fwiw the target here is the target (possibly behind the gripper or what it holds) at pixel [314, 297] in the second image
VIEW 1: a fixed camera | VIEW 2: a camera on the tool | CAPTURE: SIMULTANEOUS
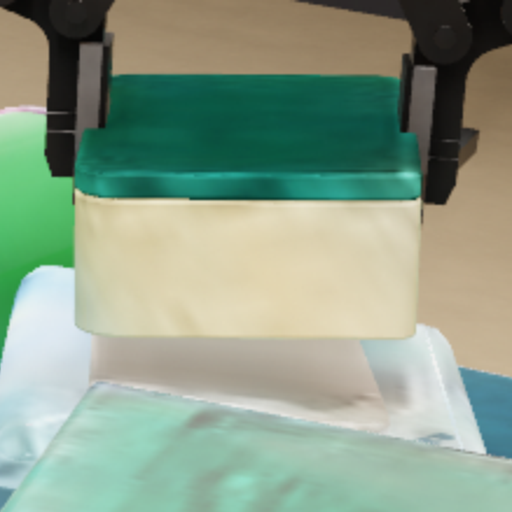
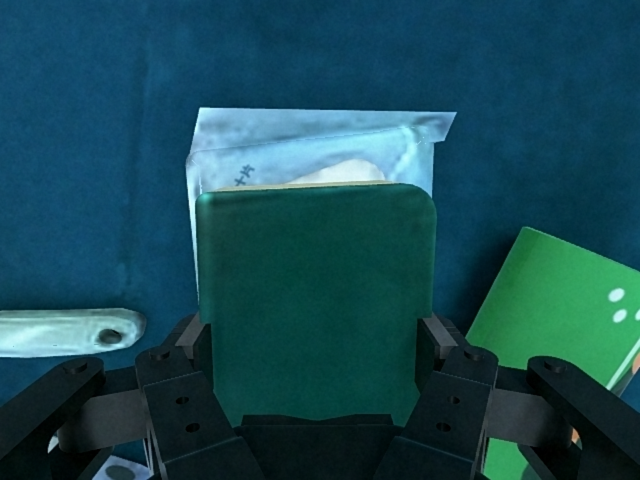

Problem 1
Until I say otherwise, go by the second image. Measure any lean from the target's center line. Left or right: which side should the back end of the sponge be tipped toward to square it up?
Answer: Left
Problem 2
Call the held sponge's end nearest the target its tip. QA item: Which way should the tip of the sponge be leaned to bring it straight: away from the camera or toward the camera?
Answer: The tip should be leaned 2° toward the camera.
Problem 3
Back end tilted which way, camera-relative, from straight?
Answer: Toward the camera.
